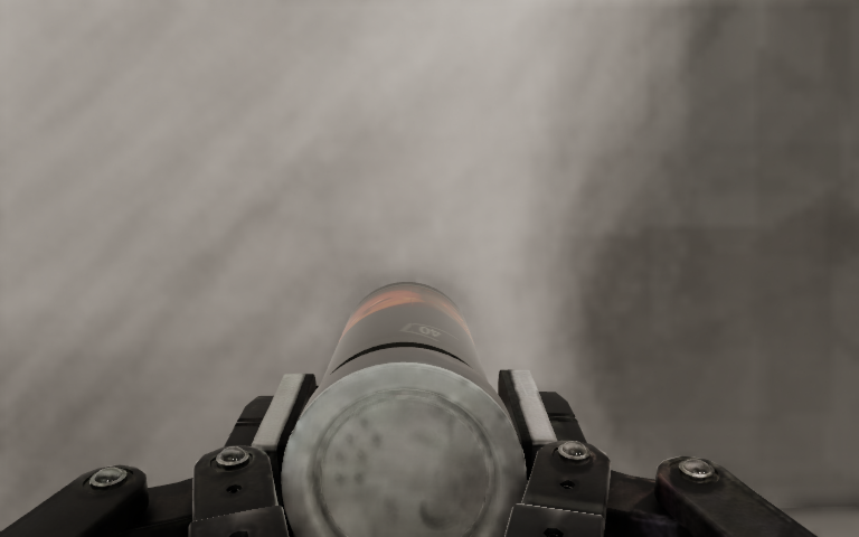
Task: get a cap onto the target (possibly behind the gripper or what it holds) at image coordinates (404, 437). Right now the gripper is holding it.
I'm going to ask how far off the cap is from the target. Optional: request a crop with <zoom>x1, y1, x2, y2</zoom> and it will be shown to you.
<zoom>210, 117, 630, 537</zoom>
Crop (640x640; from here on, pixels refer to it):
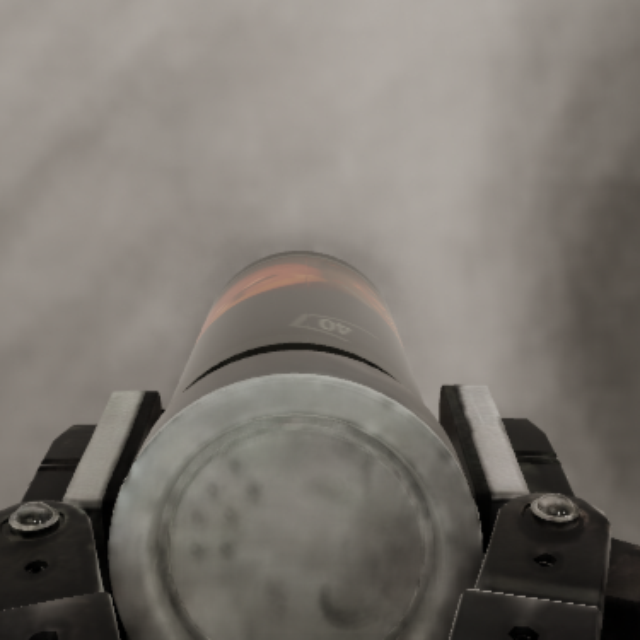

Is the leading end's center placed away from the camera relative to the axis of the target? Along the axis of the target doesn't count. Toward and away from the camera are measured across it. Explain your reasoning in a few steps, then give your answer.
Leading end at [298, 517], target at [296, 488]
Gap along the axis ≈ 18.5 mm
Pushed straight on, it lands at [299, 464]
Its miss has a component of 24.5 px toward the camera
Scale that way ≈ 7.16 px/mm
Offset = 24.5 / 7.16 = 3.4 mm
So: No

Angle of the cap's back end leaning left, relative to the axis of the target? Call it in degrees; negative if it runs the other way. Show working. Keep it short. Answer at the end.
Leading end at [298, 517]
10 mm back along its center line: [296, 550]
If it were straight, that would be at [297, 552]
The difference has a component of 1.0 px left
At about 9.13 px/mm, that's 1.0 / 9.13 = 0.1 mm
Its back end leans asin(0.1 / 10) = 1° that way, so its leading end points right
So: 1

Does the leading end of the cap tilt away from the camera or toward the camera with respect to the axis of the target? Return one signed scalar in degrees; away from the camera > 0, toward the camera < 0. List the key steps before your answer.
Leading end at [298, 517]
10 mm back along its center line: [296, 550]
If it were straight, that would be at [297, 552]
The difference has a component of 1.7 px toward the camera
At about 8.69 px/mm, that's 1.7 / 8.69 = 0.2 mm
Its back end leans asin(0.2 / 10) = 1° that way, so its leading end points away from the camera
So: 1

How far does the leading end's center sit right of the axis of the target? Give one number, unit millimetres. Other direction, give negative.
0.3

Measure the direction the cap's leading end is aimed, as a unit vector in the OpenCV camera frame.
[-0.01, -0.12, 0.99]

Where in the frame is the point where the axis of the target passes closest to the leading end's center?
[294, 544]
